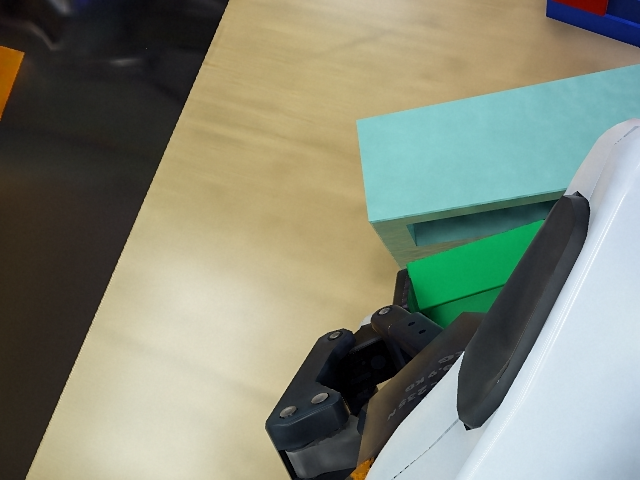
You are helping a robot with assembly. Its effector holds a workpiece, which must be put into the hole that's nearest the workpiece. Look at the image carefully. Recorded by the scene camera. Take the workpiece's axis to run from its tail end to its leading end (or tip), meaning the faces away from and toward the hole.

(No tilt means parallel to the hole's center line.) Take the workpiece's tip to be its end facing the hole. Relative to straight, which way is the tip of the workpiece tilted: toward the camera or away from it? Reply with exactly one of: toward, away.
away
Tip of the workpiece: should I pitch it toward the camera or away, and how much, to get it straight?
Toward, 3°
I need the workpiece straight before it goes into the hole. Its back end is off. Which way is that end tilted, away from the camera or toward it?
Toward the camera.
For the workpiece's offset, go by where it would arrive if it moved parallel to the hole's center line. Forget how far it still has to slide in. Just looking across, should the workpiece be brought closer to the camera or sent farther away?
farther away
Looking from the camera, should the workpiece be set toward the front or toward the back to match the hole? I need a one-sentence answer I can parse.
It should be set toward the back.
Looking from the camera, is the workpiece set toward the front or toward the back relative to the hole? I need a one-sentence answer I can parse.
It is set toward the front.
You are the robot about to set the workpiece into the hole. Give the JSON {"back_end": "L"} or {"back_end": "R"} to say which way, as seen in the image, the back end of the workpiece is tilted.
{"back_end": "R"}
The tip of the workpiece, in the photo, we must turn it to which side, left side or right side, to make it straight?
right
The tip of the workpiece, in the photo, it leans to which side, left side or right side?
left
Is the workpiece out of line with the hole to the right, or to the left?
left
